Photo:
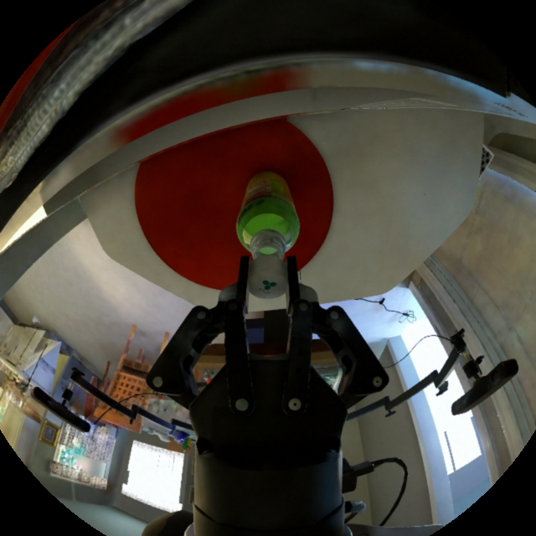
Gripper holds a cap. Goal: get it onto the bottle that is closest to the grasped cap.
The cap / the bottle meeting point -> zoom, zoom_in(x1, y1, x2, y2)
zoom_in(200, 230, 300, 330)
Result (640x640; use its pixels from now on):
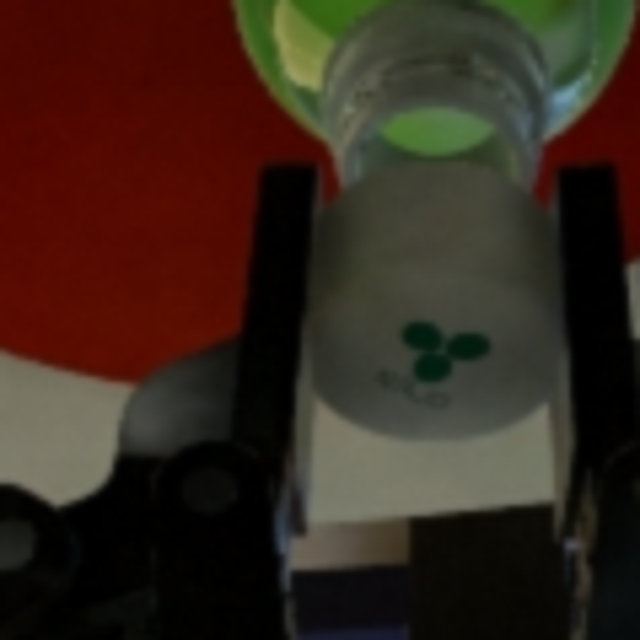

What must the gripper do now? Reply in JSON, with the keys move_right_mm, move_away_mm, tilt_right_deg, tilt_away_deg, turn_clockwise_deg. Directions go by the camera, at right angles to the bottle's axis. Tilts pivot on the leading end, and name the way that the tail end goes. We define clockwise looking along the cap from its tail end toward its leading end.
{"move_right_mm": 0.4, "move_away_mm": 0.3, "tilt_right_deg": 0, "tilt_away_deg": -6, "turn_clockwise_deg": 0}
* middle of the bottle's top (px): (437, 179)
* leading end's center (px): (434, 254)
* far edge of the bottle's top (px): (437, 258)
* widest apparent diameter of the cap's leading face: 255 px
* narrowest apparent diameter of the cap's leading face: 187 px
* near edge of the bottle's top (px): (436, 93)
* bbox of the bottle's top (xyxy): [340, 95, 532, 256]
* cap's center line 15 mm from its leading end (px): (435, 347)
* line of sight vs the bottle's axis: 34°
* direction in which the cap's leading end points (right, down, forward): [-0.01, -0.67, 0.74]
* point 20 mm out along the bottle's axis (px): (437, 275)
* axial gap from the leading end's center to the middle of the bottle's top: 16 mm
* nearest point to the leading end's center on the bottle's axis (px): (437, 256)
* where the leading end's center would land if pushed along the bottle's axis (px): (434, 177)
